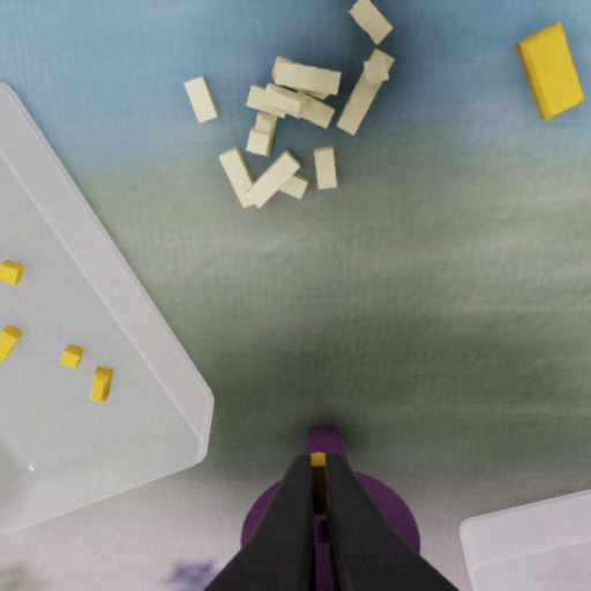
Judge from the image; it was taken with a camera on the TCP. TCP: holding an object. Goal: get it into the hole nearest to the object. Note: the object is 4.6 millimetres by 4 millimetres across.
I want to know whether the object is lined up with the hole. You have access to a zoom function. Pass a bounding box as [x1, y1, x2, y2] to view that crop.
[200, 361, 430, 591]
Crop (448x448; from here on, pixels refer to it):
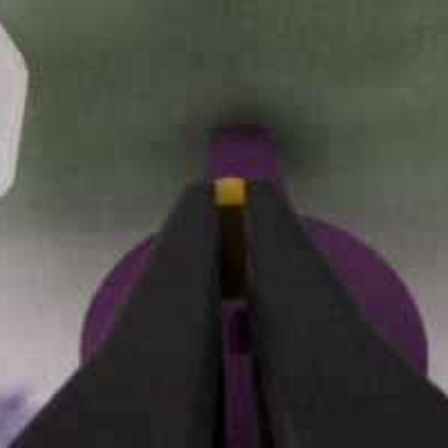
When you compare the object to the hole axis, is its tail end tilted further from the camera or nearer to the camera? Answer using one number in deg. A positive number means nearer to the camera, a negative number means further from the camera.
-1
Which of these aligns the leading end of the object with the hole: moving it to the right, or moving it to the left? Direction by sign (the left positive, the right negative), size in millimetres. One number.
-1.8
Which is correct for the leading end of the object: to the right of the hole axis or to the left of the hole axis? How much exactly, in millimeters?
Left, 1.8 mm
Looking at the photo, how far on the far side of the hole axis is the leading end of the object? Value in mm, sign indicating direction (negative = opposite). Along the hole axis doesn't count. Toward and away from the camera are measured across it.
-5.2
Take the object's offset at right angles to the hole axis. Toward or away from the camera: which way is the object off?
Toward the camera
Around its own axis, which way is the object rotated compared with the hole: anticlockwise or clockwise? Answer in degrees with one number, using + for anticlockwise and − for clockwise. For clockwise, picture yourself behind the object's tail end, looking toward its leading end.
0
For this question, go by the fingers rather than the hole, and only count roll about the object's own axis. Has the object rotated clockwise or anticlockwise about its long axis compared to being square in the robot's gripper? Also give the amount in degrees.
0°
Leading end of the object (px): (233, 281)
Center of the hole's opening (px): (251, 330)
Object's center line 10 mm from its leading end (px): (230, 204)
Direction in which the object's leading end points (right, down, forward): [0.05, 0.90, 0.42]
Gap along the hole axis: 13.1 mm
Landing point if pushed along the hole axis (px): (237, 370)
